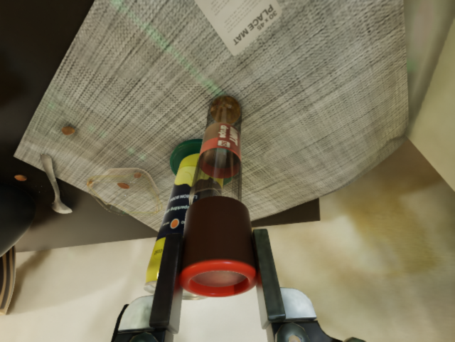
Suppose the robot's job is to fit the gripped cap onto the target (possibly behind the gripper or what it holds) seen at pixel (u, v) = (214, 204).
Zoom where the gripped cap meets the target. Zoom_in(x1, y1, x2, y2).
zoom_in(140, 160, 310, 330)
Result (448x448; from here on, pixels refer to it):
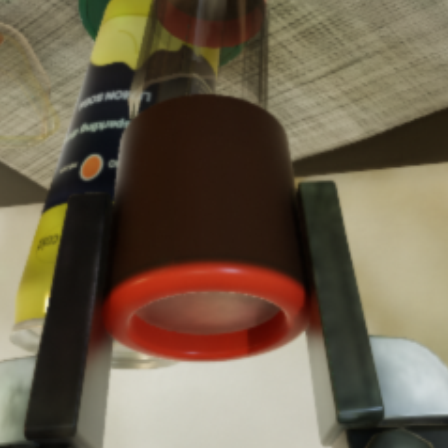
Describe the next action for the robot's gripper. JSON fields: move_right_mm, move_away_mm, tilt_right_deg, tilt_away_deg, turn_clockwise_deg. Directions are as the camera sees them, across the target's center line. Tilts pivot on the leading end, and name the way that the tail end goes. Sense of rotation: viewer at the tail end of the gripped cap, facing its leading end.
{"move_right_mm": -2.9, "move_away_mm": -1.6, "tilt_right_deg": -5, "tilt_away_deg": 7, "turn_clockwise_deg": 0}
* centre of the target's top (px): (196, 116)
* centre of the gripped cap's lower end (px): (205, 150)
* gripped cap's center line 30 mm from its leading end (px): (204, 283)
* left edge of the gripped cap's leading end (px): (119, 147)
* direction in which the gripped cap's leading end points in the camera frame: [-0.03, -0.65, 0.76]
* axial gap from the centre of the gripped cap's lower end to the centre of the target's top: 7.8 mm
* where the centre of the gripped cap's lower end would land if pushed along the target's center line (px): (208, 121)
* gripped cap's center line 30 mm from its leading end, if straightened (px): (189, 290)
